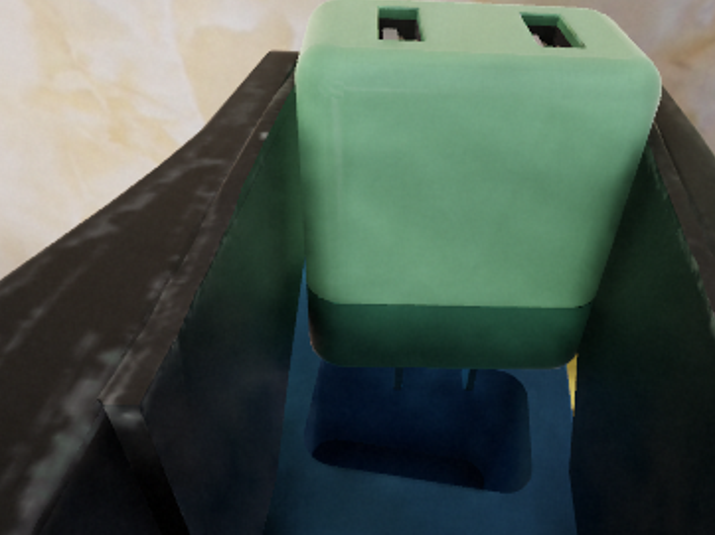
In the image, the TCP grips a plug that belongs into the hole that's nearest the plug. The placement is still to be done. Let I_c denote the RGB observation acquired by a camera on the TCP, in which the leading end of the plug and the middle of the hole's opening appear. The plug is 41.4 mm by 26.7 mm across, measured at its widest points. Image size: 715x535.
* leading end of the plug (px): [431, 383]
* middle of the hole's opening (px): [422, 413]
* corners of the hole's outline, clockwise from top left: [325, 341], [526, 374], [534, 497], [297, 460]
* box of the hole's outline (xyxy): [297, 341, 534, 497]
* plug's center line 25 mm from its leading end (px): [445, 273]
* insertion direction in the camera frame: [-0.15, 0.69, 0.71]
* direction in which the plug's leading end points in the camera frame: [-0.05, 0.77, 0.64]
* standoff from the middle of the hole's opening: 9.8 mm
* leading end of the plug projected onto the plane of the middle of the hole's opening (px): [422, 413]
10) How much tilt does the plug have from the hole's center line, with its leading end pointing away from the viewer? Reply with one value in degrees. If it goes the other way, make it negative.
-4.5
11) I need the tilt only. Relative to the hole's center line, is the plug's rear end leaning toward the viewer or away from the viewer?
away
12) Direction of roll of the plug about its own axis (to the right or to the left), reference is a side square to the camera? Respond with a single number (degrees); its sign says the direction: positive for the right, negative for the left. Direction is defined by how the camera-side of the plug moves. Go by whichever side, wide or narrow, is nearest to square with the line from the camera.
9.1
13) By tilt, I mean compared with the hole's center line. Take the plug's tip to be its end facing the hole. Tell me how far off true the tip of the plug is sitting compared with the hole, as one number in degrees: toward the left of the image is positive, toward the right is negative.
-6.9°
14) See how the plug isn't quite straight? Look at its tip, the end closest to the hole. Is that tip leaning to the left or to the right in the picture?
Right
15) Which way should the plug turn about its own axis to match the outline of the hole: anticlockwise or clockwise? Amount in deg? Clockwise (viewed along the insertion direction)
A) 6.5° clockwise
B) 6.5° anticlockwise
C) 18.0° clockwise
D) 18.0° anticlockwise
A
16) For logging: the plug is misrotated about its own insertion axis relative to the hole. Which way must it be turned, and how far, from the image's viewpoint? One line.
clockwise 6.5 degrees
